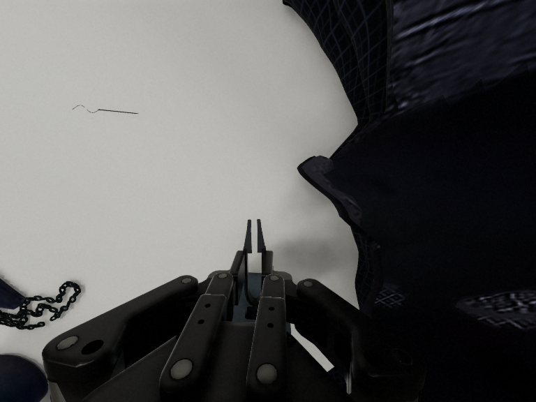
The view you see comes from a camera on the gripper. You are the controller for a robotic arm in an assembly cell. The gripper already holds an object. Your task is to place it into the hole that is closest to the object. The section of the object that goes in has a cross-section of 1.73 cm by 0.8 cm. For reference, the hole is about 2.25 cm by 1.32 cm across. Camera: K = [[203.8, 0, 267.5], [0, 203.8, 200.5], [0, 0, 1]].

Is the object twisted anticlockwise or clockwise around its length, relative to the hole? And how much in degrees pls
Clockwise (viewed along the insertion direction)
1 degree anticlockwise

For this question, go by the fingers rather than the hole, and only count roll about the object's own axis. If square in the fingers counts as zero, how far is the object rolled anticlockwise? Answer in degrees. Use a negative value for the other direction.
1

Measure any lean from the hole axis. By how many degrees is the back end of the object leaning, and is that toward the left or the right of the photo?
2°, toward the left.

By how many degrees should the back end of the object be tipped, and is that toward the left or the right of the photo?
2°, toward the right.

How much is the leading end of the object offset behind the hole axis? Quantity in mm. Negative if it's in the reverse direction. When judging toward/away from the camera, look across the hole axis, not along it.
7.5

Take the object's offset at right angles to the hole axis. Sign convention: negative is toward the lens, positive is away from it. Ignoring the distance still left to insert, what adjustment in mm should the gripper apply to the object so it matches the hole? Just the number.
-7.5

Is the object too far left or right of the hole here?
left

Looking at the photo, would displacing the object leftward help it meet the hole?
No

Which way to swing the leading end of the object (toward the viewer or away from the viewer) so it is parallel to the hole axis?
Toward

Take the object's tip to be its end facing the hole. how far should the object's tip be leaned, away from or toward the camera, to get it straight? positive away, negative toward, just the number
-4°

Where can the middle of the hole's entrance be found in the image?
(259, 313)

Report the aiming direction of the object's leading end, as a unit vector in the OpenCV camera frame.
[-0.01, 0.95, 0.32]

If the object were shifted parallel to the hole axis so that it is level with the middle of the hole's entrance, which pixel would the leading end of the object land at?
(255, 306)

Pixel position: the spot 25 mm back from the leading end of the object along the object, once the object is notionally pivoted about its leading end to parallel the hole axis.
(255, 277)
